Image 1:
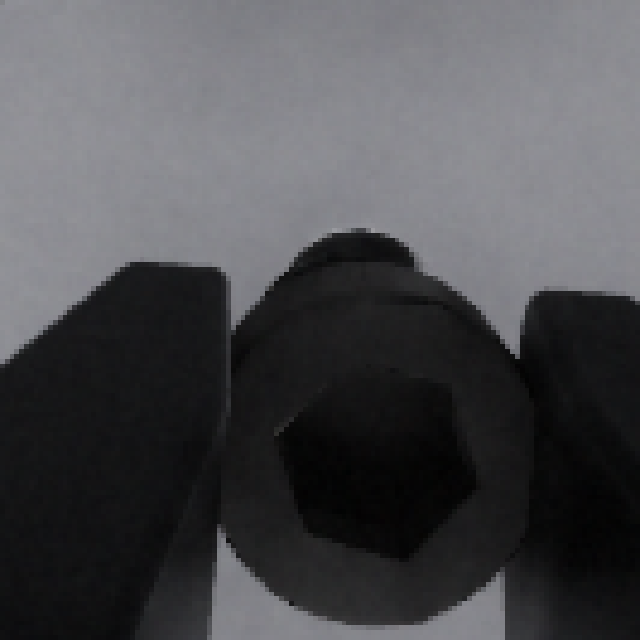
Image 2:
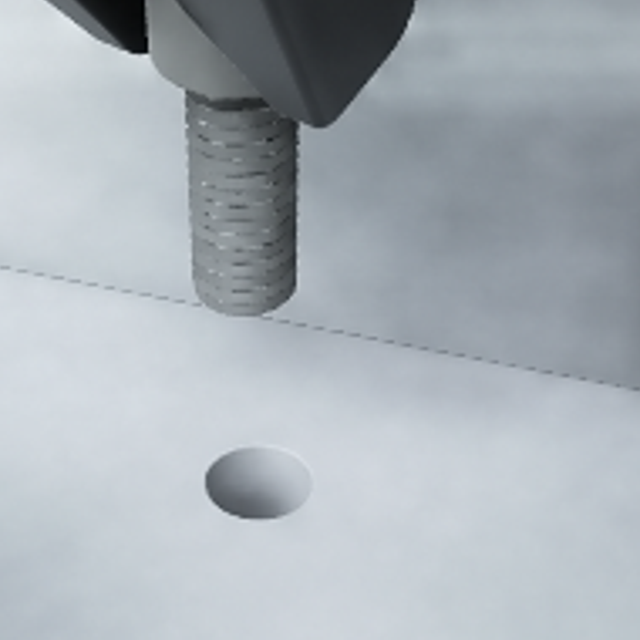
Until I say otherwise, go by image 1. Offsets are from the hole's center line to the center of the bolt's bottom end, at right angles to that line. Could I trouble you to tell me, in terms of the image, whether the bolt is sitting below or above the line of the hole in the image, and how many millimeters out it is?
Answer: Above, 1.2 mm

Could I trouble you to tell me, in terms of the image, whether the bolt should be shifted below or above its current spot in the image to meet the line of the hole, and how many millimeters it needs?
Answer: Below, 1.2 mm

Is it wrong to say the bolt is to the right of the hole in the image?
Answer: Yes
